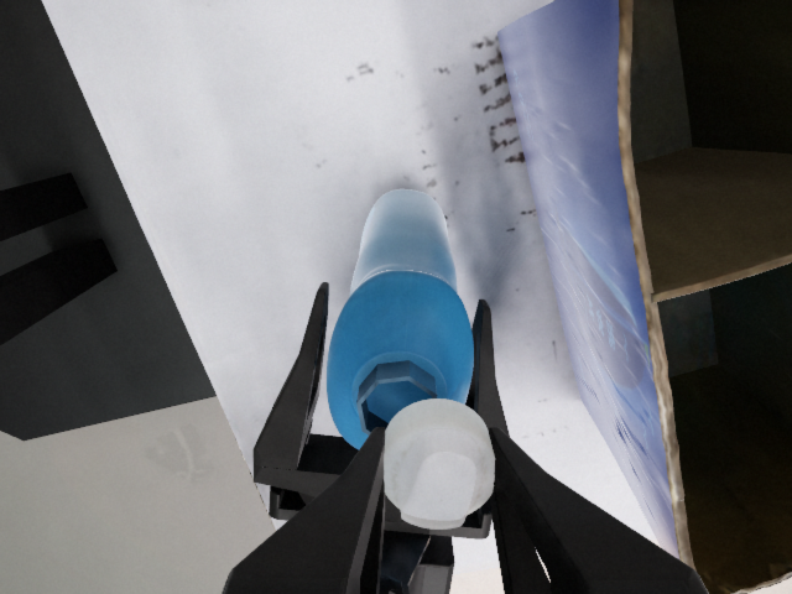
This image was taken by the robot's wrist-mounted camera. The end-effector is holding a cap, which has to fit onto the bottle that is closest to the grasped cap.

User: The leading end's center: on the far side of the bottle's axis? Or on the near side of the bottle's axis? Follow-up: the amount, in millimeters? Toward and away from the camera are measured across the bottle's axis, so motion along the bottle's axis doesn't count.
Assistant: far side, 5.1 mm
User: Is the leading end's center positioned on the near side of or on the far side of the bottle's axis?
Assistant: far side
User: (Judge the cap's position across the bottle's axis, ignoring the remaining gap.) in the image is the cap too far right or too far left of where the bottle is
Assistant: too far right
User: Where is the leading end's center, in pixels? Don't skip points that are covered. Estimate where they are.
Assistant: (436, 444)
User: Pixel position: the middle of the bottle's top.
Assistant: (398, 413)
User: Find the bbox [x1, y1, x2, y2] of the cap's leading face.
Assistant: [383, 398, 489, 486]
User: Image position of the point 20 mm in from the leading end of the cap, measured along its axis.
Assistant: (440, 491)
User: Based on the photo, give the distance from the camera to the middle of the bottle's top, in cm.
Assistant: 17.3 cm
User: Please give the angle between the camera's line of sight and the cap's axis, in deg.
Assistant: 37°
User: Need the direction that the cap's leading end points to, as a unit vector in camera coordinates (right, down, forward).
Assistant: [0.02, -0.38, 0.93]
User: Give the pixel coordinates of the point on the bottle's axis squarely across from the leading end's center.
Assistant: (397, 430)
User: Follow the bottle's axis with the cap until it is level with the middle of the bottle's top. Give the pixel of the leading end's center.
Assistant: (435, 426)
